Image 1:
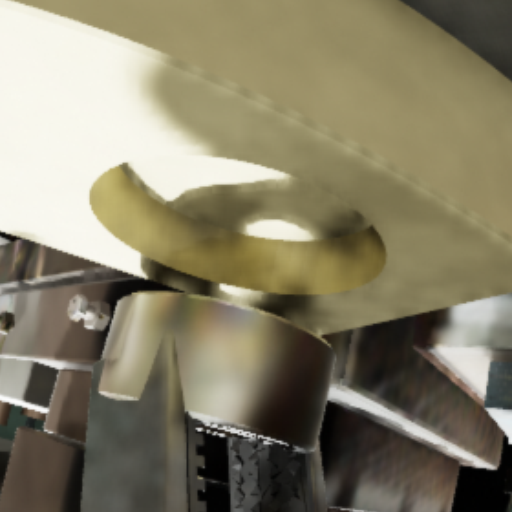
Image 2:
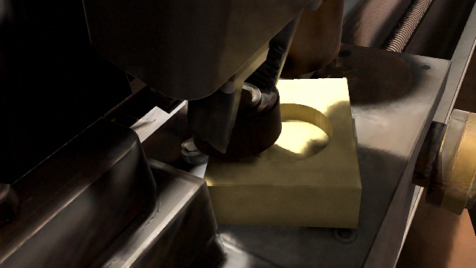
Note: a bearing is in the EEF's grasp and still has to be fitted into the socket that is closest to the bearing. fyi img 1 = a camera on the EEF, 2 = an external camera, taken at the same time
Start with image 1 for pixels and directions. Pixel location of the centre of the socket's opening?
(234, 239)

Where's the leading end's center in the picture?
(226, 331)

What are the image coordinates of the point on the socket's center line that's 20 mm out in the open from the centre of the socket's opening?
(209, 345)

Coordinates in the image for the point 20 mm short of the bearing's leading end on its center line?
(204, 417)

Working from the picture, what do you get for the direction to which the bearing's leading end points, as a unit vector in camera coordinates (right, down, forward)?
[0.25, -0.95, 0.18]

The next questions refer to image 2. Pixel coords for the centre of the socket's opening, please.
(285, 130)

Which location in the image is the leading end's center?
(237, 130)

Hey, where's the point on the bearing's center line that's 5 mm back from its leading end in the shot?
(235, 123)

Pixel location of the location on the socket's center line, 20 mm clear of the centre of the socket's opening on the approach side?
(283, 102)

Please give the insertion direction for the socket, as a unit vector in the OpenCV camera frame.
[0.12, 0.77, 0.63]

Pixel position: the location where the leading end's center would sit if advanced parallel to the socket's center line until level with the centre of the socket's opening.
(239, 144)

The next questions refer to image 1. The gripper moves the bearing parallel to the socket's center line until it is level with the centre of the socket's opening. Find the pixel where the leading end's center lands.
(236, 289)

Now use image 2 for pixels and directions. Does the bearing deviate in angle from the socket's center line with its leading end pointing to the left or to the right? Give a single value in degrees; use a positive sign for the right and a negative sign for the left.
1

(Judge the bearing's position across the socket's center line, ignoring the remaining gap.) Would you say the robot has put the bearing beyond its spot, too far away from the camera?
No

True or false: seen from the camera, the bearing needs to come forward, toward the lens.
False

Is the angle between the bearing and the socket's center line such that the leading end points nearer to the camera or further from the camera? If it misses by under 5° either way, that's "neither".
neither

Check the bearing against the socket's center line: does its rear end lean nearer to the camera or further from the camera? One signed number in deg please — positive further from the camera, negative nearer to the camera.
1

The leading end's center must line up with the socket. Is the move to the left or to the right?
Right

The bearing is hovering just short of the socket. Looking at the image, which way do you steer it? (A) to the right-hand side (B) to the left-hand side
A
